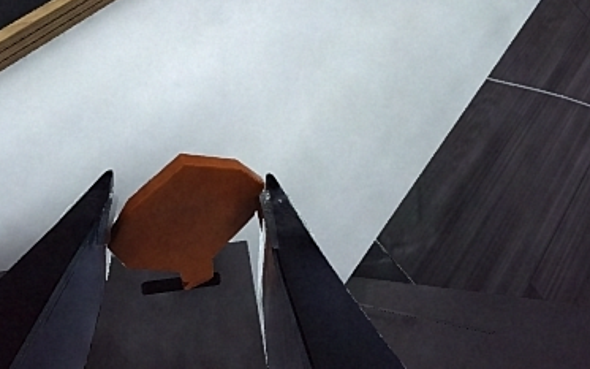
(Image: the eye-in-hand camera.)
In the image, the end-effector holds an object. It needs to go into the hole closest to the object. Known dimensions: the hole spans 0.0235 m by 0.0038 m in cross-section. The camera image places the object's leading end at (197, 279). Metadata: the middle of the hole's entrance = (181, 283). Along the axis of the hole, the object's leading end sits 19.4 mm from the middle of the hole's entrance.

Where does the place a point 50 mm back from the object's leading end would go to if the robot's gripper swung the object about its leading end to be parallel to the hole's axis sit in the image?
(186, 141)
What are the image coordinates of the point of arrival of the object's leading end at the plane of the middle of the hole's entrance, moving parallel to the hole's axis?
(200, 318)
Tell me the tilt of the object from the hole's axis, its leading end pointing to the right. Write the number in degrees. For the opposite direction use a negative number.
1
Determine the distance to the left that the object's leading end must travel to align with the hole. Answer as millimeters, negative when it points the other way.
5
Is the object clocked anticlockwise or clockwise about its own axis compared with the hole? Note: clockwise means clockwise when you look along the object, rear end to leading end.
anticlockwise
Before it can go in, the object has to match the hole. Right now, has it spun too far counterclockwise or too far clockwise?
counterclockwise
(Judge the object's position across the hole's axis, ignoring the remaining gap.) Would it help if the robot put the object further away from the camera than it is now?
Yes
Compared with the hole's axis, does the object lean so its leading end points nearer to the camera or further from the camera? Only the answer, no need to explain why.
further
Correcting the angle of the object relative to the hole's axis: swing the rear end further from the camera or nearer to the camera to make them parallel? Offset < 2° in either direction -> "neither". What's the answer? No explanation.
further
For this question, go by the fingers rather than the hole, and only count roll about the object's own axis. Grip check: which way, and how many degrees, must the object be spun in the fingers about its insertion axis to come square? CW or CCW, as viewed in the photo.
CW 22°
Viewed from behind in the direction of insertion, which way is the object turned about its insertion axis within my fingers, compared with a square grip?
Anticlockwise
